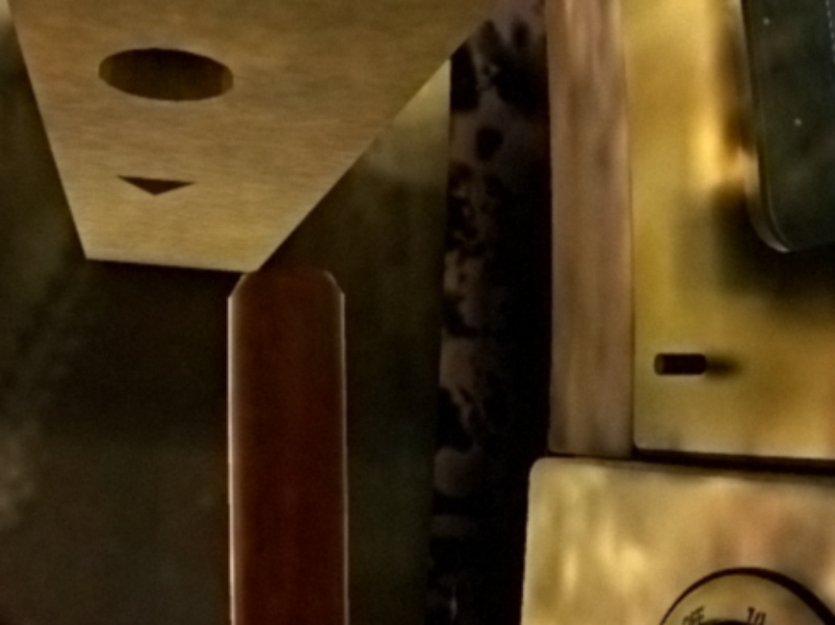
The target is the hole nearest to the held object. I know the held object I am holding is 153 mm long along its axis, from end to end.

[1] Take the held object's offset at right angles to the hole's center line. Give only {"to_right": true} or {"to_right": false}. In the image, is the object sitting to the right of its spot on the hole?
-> {"to_right": true}
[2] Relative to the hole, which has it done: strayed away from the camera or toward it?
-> toward
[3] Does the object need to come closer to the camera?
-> No.
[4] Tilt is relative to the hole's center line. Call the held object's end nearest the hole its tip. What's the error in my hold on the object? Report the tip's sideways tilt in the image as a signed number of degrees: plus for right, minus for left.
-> -4°
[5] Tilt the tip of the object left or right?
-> Right
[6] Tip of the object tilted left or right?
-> Left
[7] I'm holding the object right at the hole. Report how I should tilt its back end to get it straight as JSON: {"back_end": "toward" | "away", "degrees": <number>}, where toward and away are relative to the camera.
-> {"back_end": "away", "degrees": 2}
